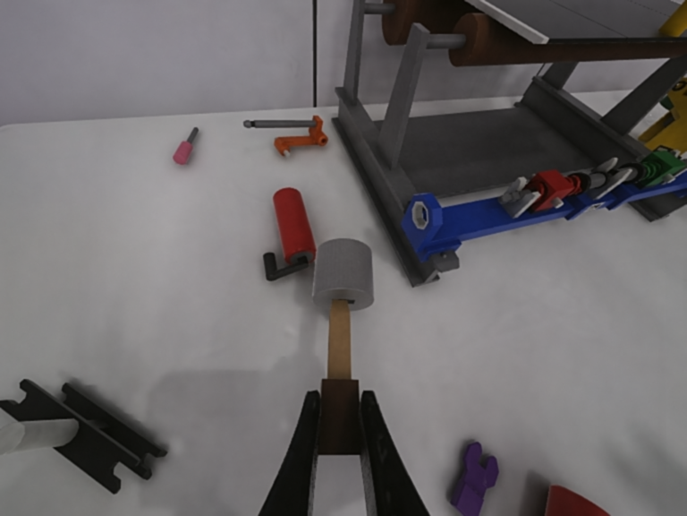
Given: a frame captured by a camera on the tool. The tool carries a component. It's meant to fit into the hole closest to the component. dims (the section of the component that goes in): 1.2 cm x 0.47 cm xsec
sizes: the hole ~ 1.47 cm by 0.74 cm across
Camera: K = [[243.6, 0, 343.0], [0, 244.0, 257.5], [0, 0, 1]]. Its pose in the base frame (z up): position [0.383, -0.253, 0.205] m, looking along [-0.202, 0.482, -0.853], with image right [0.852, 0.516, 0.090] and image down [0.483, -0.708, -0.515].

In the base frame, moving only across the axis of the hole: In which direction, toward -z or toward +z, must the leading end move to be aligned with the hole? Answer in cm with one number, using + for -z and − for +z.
0.77
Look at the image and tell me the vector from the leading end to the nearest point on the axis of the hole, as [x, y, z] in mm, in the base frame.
[2.4, 1.4, -7.7]
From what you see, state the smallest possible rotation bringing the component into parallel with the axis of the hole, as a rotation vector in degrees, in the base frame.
[6, 3, 0]
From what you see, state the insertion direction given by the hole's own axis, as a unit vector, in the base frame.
[-0.51, 0.86, 0.00]
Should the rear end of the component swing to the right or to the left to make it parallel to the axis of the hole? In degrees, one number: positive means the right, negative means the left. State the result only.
-1
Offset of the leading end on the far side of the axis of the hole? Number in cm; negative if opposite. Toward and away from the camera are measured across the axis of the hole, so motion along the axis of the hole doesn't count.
-0.79
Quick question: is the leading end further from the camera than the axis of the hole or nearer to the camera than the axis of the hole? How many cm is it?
nearer, 0.79 cm
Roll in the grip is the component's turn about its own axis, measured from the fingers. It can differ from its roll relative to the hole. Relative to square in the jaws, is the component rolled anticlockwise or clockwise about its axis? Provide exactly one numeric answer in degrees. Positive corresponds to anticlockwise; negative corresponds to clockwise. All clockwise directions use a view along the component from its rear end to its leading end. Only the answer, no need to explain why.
-6
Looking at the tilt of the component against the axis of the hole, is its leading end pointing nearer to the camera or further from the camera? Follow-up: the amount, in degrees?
further, 7 deg
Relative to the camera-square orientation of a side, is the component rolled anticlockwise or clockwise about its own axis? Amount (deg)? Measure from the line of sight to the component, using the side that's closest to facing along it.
clockwise, 7 deg
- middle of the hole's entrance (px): (343, 301)
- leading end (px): (339, 300)
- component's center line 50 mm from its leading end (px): (338, 391)
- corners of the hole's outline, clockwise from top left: (332, 298), (355, 299), (353, 304), (331, 303)
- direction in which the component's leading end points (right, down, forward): [0.00, -0.79, 0.61]
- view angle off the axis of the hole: 69 deg
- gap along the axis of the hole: 0.22 cm
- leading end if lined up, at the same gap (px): (343, 304)
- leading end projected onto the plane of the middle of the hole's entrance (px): (339, 296)
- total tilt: 7 deg
